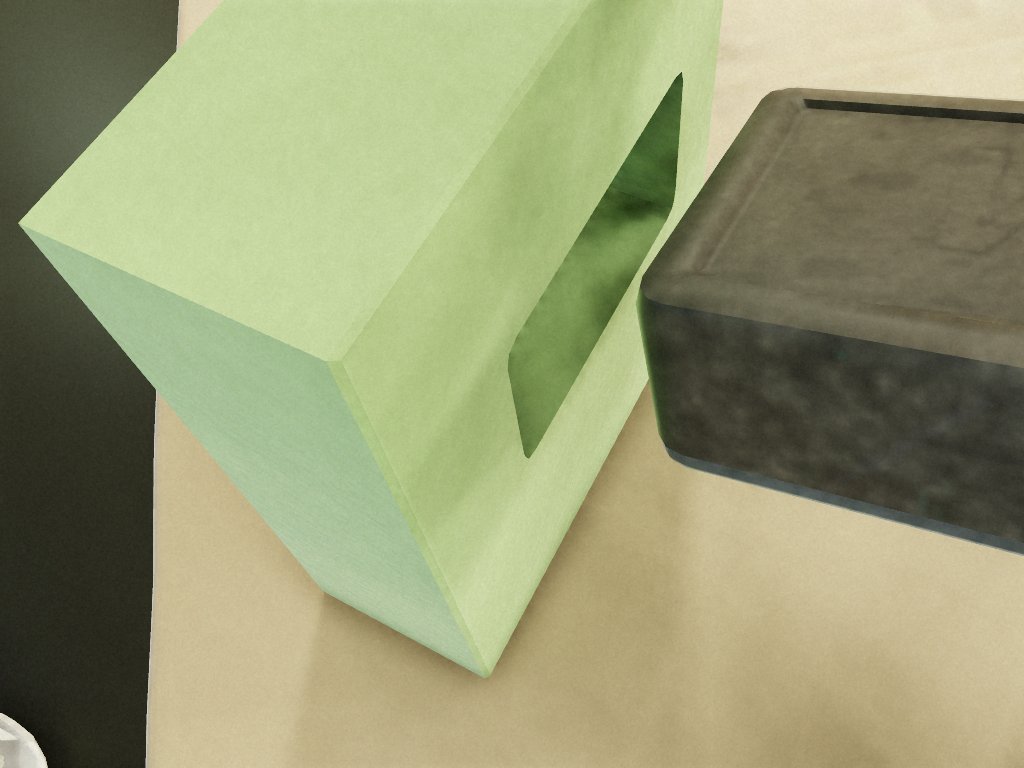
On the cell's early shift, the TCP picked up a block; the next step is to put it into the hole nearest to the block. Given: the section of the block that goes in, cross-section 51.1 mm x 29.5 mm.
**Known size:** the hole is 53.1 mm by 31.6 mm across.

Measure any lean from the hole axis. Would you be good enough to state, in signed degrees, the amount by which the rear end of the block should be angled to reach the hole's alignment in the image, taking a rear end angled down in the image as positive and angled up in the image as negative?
+10°
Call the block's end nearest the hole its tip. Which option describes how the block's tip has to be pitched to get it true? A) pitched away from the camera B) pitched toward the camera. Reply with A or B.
B
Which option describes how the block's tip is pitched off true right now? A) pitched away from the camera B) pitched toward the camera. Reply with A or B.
A
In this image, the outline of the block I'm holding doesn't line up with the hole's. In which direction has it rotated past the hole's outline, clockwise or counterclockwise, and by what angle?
Clockwise, 12°.
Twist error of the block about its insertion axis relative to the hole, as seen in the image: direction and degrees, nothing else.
clockwise 12°
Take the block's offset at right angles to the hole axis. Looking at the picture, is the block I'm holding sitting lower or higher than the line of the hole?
higher
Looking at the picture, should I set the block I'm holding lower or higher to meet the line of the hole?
lower
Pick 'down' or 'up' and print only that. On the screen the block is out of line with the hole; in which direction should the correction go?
down
